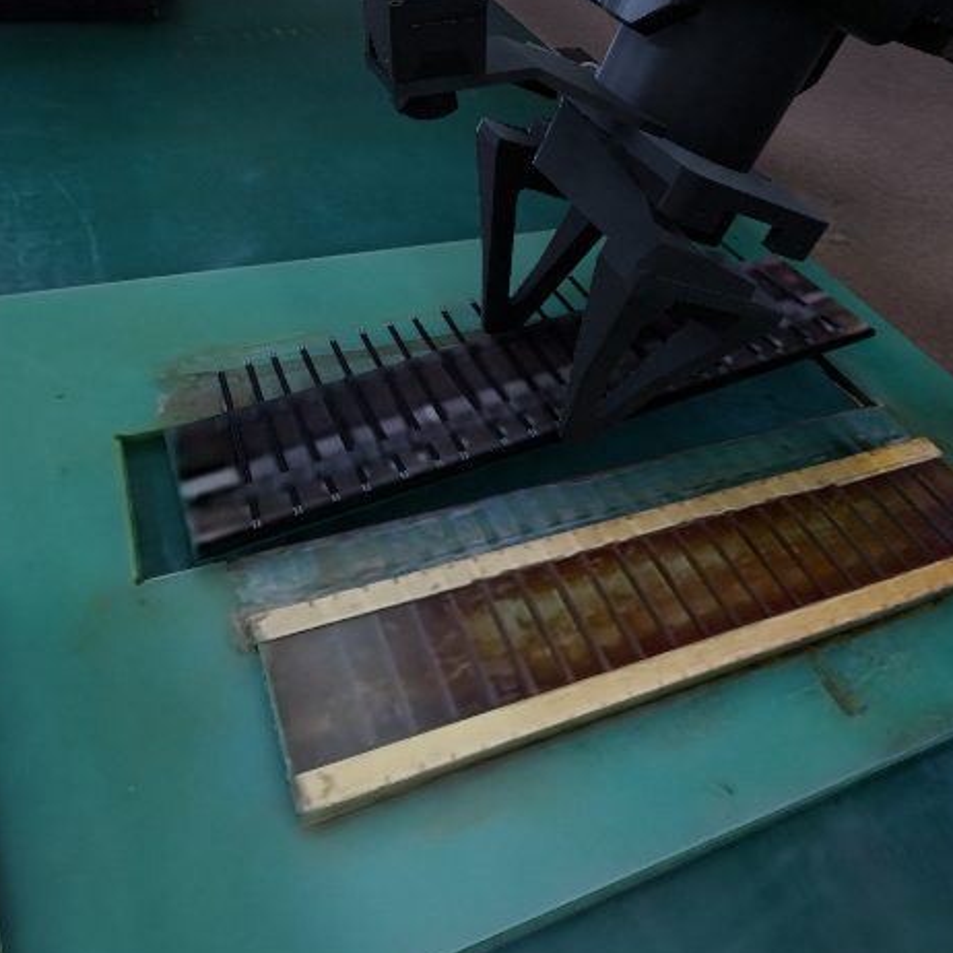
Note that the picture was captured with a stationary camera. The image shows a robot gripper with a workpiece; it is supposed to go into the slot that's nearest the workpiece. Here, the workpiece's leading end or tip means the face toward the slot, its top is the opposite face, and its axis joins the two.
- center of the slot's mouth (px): [532, 418]
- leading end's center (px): [540, 383]
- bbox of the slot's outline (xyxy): [119, 314, 875, 583]
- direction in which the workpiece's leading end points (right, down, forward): [0.01, 0.71, 0.71]
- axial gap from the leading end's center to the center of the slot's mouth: 1.87 cm
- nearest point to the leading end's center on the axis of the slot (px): [538, 382]
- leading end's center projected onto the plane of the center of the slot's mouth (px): [534, 419]
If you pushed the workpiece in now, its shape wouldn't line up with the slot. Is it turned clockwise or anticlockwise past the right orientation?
It's turned anticlockwise past it.
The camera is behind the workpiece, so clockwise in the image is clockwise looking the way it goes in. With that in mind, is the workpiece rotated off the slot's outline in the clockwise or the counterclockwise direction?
It's rotated off in the counterclockwise direction.
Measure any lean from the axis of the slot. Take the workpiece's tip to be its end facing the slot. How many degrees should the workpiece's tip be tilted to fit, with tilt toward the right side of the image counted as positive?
-7°
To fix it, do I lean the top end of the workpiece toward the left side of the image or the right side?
Right side
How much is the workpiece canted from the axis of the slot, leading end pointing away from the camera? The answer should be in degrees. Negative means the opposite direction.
1
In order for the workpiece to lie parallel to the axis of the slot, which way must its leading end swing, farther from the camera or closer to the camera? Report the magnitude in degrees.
1° closer
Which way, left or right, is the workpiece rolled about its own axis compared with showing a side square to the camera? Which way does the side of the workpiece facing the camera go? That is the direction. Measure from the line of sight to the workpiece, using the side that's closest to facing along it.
right
